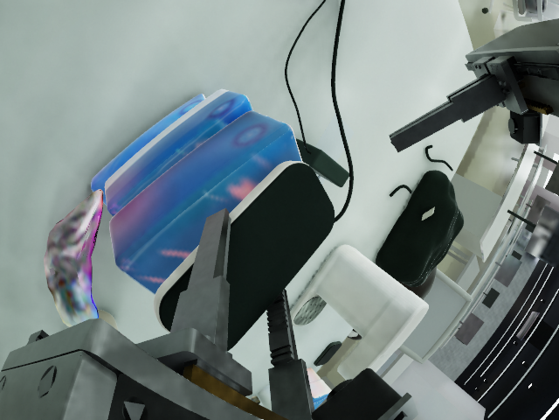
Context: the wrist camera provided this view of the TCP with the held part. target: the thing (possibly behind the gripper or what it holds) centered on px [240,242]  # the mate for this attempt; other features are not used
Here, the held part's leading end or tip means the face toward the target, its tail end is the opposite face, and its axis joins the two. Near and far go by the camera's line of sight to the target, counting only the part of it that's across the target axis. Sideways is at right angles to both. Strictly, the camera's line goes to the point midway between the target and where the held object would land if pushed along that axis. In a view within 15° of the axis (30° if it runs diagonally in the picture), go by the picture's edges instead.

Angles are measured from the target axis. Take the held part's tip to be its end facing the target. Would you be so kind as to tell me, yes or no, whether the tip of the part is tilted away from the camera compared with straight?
Yes

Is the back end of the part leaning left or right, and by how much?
Right, 12°

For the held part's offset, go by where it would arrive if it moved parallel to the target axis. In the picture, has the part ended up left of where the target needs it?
Yes

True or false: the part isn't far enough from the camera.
True

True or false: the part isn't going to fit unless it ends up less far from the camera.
False

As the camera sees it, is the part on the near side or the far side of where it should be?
the near side
